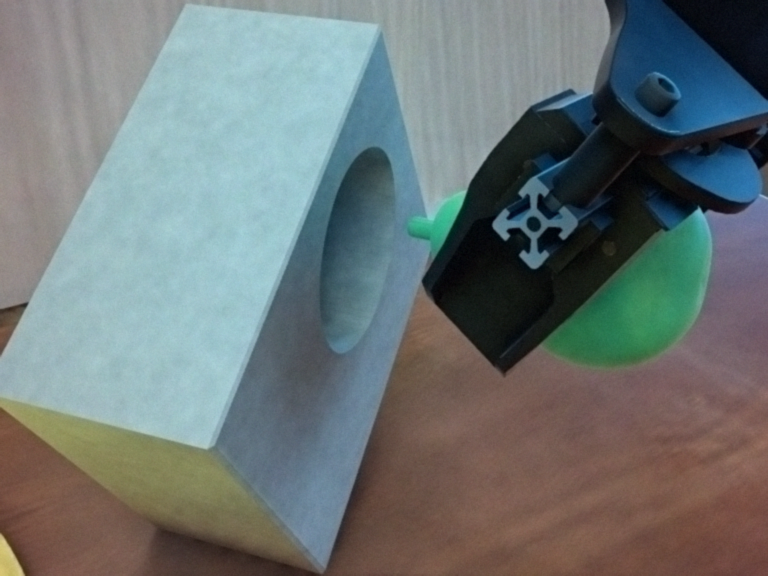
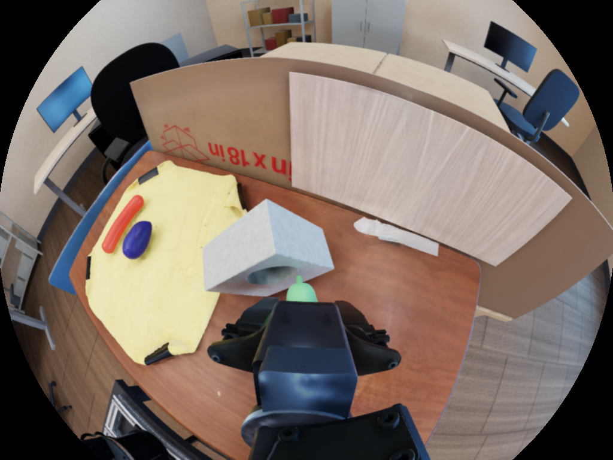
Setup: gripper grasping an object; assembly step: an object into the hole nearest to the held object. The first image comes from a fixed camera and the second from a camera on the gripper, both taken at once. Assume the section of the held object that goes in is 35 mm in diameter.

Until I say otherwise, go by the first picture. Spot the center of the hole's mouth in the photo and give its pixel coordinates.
(360, 250)
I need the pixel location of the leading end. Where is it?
(409, 226)
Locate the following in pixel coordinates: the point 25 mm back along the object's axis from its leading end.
(522, 247)
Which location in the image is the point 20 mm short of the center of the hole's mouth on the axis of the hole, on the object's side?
(459, 267)
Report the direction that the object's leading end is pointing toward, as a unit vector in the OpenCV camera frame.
[-0.89, -0.20, 0.41]
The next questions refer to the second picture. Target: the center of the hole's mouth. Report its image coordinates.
(272, 276)
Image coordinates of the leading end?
(298, 275)
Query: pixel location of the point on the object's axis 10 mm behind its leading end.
(300, 288)
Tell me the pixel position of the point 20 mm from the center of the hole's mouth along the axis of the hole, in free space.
(277, 301)
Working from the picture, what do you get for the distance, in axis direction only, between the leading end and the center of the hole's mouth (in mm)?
3.6
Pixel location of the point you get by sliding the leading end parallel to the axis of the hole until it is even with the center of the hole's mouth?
(297, 271)
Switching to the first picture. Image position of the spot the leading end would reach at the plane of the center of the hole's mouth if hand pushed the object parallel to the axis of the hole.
(393, 223)
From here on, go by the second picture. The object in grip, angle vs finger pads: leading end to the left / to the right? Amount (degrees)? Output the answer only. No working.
9 degrees left
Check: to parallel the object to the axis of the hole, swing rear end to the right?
Yes
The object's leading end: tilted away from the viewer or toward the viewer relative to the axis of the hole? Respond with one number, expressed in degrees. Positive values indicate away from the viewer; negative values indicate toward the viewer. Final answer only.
1
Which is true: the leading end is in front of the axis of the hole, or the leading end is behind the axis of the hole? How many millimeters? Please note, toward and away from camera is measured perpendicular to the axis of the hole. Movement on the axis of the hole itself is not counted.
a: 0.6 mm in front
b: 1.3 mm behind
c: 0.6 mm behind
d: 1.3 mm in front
b
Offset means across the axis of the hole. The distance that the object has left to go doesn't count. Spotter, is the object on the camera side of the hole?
No
